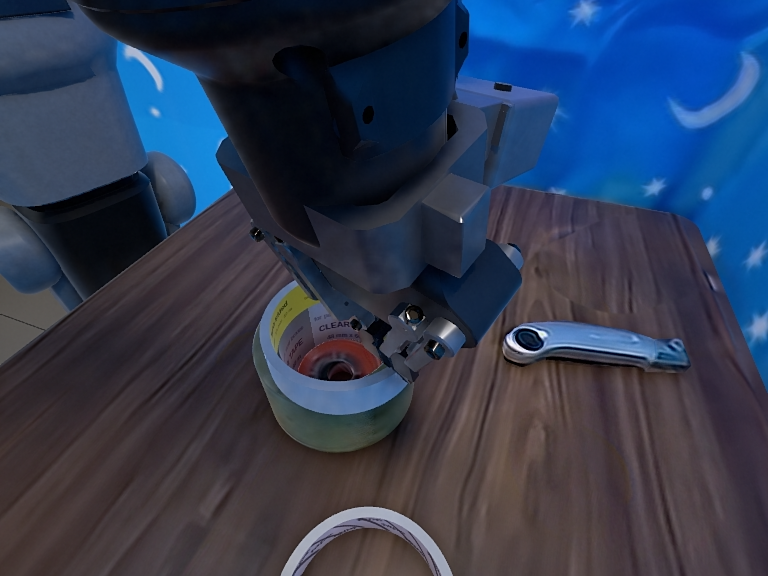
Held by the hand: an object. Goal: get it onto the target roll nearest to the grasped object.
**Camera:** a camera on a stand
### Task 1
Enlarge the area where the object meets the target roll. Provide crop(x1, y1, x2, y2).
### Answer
crop(120, 186, 510, 576)
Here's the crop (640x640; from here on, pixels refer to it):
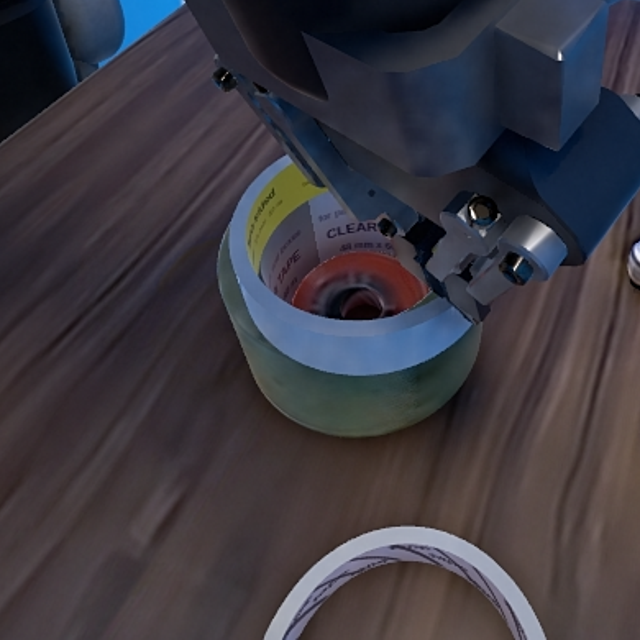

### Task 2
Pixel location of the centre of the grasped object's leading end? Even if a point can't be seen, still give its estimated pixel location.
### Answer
[369, 259]

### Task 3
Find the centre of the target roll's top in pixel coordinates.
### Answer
[356, 240]

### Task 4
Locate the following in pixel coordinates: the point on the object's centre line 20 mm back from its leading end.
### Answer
[366, 225]

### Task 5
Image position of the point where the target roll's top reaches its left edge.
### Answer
[217, 256]

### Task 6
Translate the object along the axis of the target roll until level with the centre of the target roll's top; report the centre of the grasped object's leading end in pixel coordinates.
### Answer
[371, 284]

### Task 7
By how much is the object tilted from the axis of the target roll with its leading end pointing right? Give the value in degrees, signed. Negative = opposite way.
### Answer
0

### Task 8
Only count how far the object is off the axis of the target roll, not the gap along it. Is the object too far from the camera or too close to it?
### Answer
Too close to the camera, by 23.7 mm.

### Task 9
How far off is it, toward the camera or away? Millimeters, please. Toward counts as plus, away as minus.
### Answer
+23.7 mm
